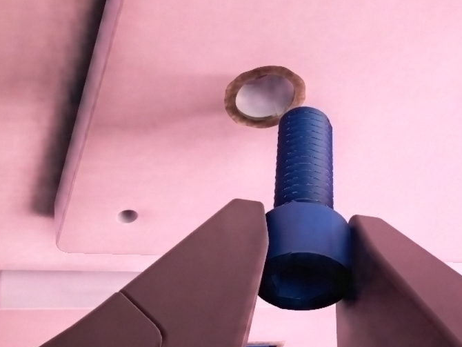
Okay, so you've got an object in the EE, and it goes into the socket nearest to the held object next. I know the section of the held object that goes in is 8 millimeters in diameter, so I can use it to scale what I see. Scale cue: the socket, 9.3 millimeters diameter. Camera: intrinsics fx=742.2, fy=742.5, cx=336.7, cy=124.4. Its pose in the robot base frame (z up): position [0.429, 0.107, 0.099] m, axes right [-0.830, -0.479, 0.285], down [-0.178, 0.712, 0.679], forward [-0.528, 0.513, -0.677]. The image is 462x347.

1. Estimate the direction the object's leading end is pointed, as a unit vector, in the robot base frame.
[-0.25, -0.11, -0.96]
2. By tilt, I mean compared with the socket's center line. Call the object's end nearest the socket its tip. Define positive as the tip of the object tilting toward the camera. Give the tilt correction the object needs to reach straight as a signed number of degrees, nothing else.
5
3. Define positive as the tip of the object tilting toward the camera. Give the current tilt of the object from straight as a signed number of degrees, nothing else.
-5
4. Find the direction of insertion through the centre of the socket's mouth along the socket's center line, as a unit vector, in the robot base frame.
[0.00, 0.00, -1.00]
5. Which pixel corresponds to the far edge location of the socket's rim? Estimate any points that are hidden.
(273, 118)
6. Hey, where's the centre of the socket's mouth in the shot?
(265, 98)
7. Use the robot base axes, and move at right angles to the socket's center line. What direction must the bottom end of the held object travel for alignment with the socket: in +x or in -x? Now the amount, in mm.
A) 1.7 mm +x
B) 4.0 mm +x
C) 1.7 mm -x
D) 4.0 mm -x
B
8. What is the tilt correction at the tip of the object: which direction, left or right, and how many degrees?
Left, 15°
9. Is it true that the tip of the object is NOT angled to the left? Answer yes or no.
yes
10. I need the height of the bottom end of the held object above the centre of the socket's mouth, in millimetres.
7.4 mm
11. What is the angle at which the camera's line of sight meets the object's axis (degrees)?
43°
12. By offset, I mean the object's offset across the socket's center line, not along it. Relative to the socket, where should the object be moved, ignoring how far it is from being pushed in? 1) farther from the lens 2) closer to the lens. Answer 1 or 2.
2
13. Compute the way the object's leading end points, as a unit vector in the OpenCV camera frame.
[-0.02, -0.69, 0.73]
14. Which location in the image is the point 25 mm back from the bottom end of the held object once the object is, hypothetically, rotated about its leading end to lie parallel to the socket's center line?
(355, 260)
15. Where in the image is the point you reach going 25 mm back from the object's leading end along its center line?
(302, 263)
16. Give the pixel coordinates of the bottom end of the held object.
(305, 126)
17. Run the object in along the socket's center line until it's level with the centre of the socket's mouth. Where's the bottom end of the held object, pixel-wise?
(293, 94)
